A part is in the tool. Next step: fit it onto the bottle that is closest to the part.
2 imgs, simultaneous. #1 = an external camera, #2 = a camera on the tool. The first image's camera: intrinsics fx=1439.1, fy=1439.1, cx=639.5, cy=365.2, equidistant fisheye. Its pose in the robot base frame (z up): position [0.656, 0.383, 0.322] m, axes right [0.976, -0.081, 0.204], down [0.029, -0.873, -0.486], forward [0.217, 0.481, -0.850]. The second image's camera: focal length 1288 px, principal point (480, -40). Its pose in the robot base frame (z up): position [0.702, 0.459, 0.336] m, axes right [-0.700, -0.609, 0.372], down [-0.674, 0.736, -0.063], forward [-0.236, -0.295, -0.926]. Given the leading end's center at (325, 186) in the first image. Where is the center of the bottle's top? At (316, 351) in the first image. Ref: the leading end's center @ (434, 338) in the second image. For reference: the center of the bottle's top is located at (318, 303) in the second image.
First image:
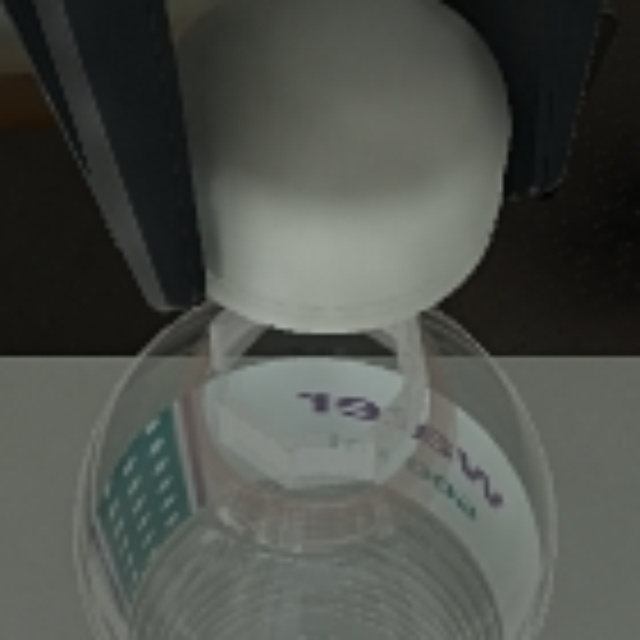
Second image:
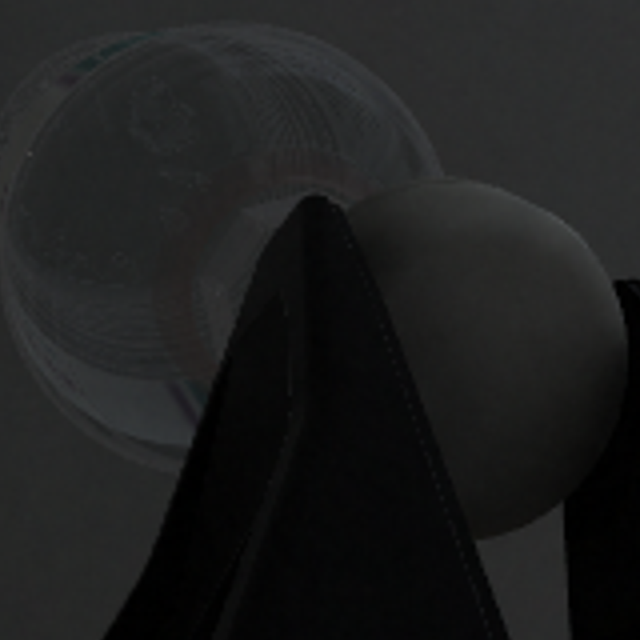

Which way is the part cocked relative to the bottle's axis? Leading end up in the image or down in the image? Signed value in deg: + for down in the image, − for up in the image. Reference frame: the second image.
-1
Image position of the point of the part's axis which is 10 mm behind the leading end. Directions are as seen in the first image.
(331, 106)
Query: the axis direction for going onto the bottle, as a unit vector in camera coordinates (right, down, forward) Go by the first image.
[-0.20, 0.49, 0.85]
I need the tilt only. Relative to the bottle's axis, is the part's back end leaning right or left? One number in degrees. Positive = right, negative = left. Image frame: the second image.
-2
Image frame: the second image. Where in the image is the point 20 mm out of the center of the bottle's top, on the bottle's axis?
(370, 341)
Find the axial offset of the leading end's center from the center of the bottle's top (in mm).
33.1 mm
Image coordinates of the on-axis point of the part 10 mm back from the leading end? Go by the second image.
(472, 365)
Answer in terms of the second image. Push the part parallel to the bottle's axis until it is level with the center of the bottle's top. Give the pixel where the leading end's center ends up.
(334, 276)
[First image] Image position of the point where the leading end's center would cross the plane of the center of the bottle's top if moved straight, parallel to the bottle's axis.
(319, 380)
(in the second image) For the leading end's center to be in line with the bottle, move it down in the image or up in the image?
Down
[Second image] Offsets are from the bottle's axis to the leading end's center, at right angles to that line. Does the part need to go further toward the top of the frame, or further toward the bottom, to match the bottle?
Further toward the bottom
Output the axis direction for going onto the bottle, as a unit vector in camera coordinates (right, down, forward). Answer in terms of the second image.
[-0.37, 0.06, 0.93]
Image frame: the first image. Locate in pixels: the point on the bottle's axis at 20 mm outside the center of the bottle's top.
(319, 241)
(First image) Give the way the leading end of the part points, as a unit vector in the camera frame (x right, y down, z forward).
[-0.22, 0.51, 0.83]
